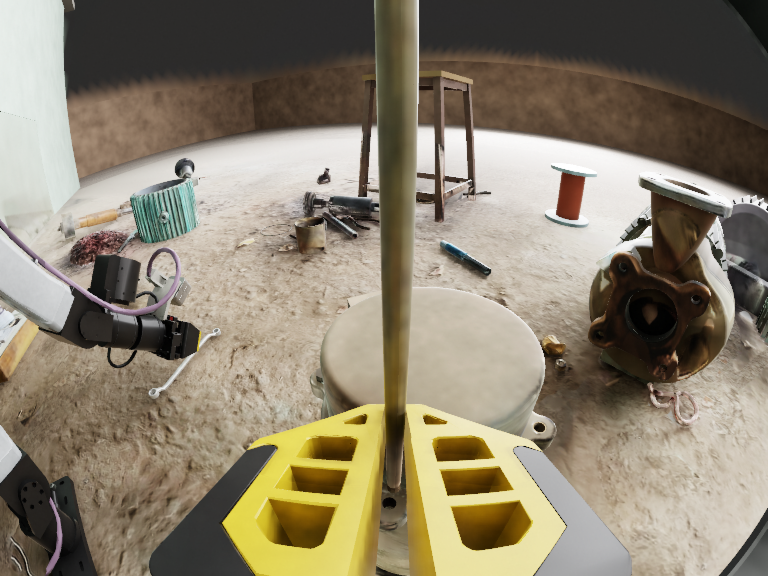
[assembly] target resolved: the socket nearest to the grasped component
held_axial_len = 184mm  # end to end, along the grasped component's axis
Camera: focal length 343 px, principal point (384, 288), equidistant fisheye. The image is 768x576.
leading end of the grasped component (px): (393, 487)
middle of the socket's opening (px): (389, 503)
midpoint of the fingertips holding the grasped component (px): (394, 418)
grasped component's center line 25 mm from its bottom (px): (394, 466)
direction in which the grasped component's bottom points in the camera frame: [0.02, 0.78, 0.62]
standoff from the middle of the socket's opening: 8.2 mm
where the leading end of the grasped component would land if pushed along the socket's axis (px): (393, 496)
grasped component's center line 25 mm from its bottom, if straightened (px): (393, 457)
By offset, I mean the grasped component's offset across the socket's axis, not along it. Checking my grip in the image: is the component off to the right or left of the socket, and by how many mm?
Right, 1.8 mm
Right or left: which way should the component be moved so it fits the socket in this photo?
left
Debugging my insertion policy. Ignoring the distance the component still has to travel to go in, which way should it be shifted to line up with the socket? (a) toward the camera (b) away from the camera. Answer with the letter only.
a
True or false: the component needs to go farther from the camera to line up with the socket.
False
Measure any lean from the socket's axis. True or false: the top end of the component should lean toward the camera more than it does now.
False
